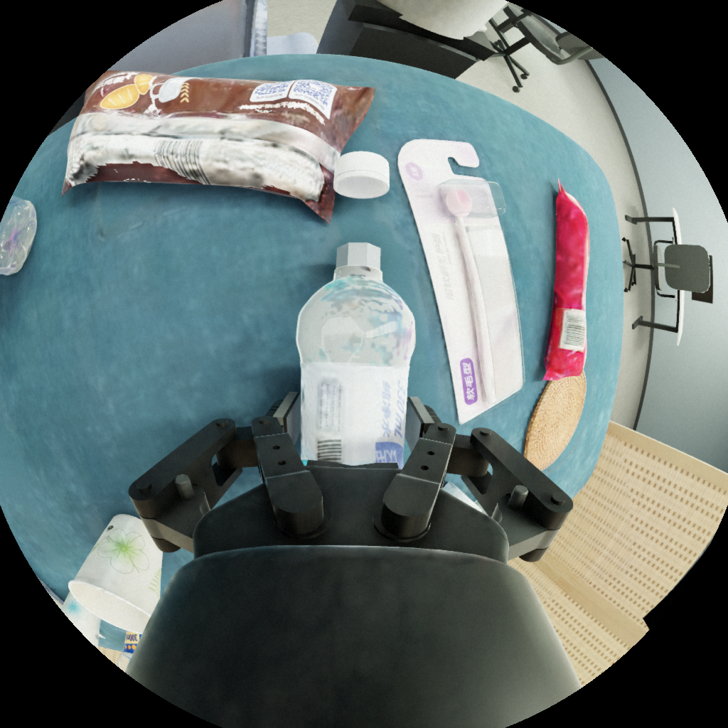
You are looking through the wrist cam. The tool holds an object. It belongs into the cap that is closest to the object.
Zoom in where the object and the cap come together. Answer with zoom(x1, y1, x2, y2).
zoom(250, 140, 520, 410)
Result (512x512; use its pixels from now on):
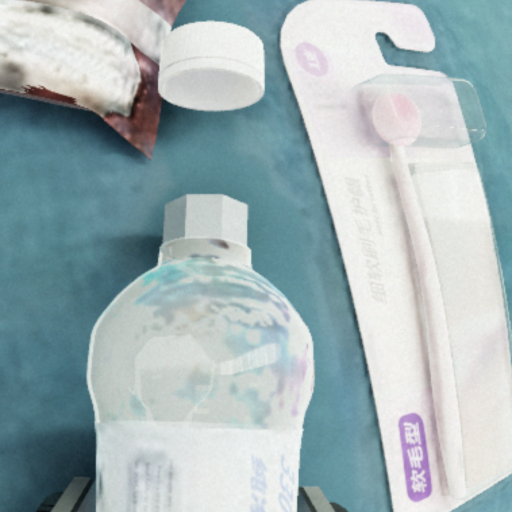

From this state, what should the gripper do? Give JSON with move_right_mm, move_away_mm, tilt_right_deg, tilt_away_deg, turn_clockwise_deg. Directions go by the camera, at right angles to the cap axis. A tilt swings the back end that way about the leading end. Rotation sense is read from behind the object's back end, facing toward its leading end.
{"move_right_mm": -0.1, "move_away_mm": -7.1, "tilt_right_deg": 0, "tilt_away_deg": 10, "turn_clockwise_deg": 0}
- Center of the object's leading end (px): [207, 210]
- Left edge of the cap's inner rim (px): [162, 90]
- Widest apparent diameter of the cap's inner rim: 97 px
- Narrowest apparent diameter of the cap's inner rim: 40 px
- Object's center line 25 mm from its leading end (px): [203, 292]
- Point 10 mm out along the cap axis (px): [209, 121]
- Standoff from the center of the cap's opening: 36 mm
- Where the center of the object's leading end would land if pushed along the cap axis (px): [210, 101]
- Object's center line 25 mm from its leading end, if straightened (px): [204, 294]
